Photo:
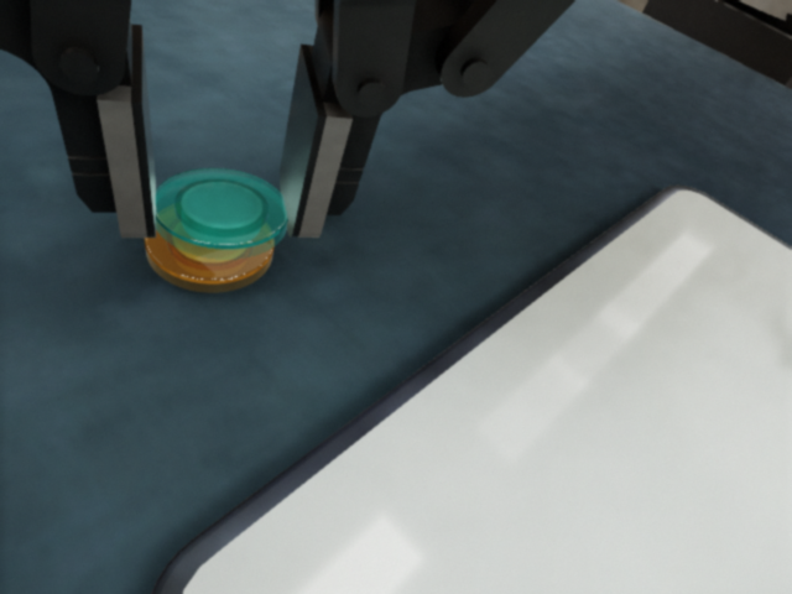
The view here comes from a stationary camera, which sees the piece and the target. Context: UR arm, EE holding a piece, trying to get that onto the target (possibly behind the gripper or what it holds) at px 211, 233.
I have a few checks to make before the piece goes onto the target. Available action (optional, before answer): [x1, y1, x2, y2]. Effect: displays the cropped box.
[60, 90, 340, 370]
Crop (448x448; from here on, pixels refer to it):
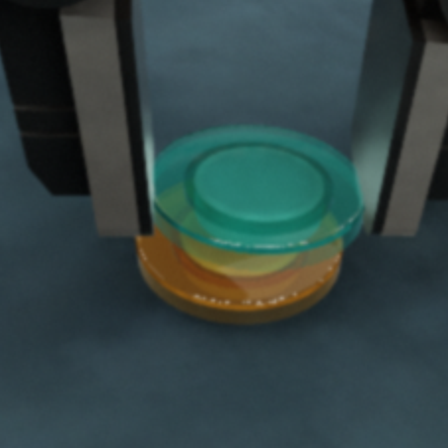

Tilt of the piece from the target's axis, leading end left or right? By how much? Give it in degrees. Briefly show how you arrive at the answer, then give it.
Leading end at (259, 211)
10 mm back along its center line: (261, 155)
If it were straight, that would be at (260, 157)
The difference has a component of 0.5 px right
At about 7.4 px/mm, that's 0.5 / 7.4 = 0.1 mm
Its top leans asin(0.1 / 10) = 1° that way, so its leading end points left
=> Left, 1 deg

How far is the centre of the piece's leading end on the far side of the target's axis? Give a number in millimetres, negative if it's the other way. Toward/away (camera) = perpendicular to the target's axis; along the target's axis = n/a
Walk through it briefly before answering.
Leading end at (259, 211), target at (243, 230)
Gap along the axis ≈ 5.2 mm
Pushed straight on, it lands at (258, 238)
Its miss has a component of 7.4 px towards the camera
Scale that way ≈ 4.42 px/mm
Offset = 7.4 / 4.42 = 1.7 mm
=> -1.7

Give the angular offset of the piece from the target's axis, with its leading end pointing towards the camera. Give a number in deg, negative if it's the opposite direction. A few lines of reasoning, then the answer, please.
If it were straight, the piece would be seen about 49° from end-on
It's seen about 53° from end-on
Its top leans 53 - 49 = 4° away from the camera, so its leading end points towards the camera
=> 4
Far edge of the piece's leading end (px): (259, 154)
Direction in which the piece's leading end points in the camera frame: [-0.23, 0.71, 0.66]
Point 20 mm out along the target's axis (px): (244, 121)
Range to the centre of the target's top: 14.7 cm
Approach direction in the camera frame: [-0.23, 0.67, 0.70]
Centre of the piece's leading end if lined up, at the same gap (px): (243, 203)
